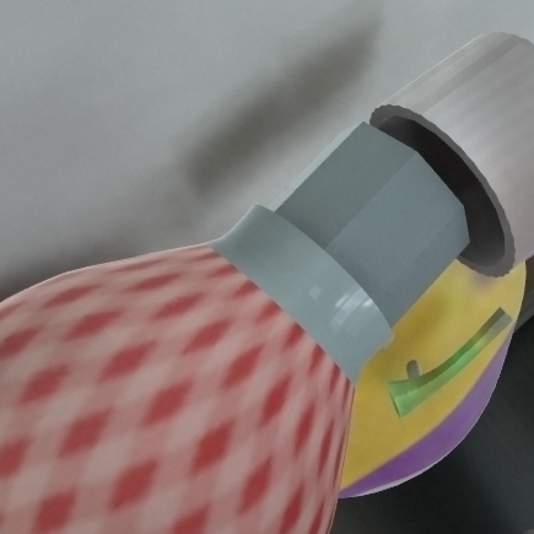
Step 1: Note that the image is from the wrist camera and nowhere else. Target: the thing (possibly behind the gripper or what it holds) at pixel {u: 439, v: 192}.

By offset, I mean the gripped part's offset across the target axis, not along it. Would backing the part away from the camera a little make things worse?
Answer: Yes

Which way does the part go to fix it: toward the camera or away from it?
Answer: Toward the camera, 2 mm.

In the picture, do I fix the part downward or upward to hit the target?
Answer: Fix it downward in the picture.

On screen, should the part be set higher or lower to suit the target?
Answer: lower

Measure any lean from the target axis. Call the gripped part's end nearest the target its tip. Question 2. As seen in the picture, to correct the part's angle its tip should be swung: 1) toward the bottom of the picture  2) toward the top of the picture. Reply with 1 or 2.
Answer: 1
